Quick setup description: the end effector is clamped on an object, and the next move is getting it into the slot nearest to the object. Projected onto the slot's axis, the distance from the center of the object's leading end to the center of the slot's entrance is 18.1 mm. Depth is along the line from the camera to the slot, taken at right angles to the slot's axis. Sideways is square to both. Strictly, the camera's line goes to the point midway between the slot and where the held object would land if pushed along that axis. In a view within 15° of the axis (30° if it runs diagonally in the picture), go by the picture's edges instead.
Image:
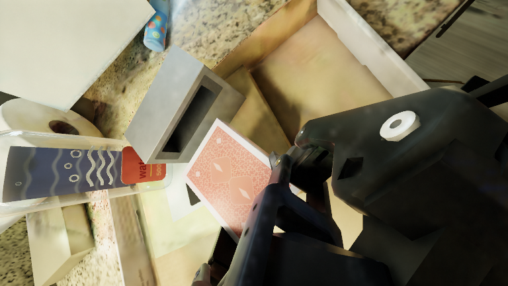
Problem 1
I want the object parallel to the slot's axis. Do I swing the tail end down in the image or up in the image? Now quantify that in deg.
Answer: 1 deg down
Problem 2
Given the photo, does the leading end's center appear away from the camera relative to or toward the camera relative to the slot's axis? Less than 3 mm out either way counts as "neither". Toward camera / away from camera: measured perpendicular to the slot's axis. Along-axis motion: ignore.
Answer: Away
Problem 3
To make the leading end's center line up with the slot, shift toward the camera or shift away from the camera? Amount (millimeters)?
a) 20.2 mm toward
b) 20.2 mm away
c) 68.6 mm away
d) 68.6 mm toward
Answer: a
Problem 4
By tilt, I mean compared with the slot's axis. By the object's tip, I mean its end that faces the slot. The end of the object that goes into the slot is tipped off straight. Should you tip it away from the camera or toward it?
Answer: toward
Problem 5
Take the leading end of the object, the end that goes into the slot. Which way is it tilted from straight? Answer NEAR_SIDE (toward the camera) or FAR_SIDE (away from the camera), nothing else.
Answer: FAR_SIDE
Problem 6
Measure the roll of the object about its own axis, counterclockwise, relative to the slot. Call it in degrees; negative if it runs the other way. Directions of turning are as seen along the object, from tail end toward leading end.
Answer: -2
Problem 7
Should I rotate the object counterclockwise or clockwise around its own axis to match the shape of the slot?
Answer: Counterclockwise
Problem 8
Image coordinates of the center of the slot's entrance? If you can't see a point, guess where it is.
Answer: (189, 122)
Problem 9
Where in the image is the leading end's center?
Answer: (204, 148)
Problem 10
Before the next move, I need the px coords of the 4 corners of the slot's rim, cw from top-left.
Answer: (201, 84), (216, 94), (180, 152), (161, 151)
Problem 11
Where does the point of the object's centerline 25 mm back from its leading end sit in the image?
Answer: (220, 164)
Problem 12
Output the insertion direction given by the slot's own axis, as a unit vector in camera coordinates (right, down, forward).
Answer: [-0.72, -0.59, 0.37]
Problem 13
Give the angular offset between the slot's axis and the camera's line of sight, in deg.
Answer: 47
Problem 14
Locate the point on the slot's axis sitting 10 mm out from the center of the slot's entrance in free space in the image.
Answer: (196, 128)
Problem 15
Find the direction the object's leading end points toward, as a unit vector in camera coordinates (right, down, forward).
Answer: [-0.72, -0.55, 0.43]
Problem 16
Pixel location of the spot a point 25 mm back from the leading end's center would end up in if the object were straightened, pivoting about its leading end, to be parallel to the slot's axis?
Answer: (221, 165)
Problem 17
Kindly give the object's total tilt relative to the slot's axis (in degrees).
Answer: 4
